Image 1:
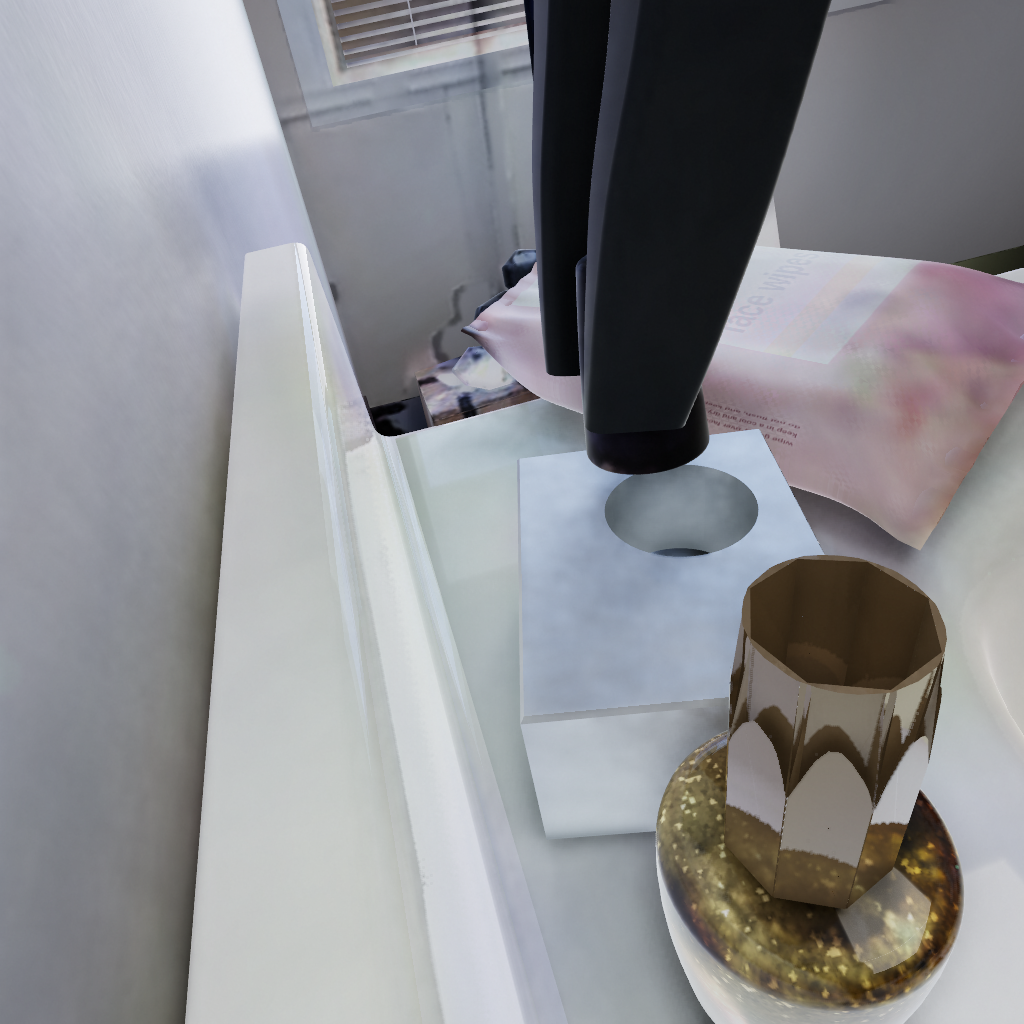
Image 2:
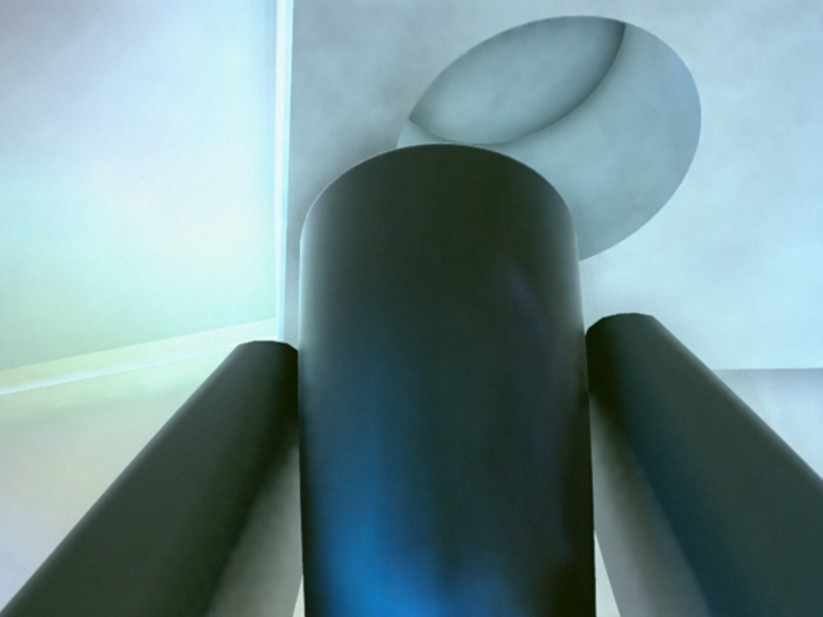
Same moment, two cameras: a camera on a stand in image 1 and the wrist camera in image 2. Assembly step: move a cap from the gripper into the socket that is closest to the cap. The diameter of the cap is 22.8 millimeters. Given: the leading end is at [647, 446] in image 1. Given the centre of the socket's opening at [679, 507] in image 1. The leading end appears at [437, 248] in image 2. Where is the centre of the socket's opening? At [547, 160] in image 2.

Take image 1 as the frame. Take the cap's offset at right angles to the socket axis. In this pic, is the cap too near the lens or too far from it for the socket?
Too far
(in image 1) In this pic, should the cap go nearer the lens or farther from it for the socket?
Nearer
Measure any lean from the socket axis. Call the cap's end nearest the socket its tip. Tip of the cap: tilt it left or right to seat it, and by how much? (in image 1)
Left by 4°
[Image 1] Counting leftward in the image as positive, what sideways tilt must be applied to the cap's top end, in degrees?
-4°
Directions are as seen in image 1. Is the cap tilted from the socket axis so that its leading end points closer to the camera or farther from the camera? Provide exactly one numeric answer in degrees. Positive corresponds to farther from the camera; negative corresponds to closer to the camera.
-6
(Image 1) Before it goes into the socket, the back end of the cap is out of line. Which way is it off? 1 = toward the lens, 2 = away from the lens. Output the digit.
2
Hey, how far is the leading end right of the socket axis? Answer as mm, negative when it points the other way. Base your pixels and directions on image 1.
-6
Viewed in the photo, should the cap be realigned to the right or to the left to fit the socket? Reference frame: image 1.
Right
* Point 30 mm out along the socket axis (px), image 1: [678, 357]
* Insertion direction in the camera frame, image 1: [0.15, 0.79, 0.60]
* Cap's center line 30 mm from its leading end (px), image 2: [449, 596]
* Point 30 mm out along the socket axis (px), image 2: [655, 440]
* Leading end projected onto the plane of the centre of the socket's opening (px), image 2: [426, 194]
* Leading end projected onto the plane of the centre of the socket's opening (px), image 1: [648, 477]
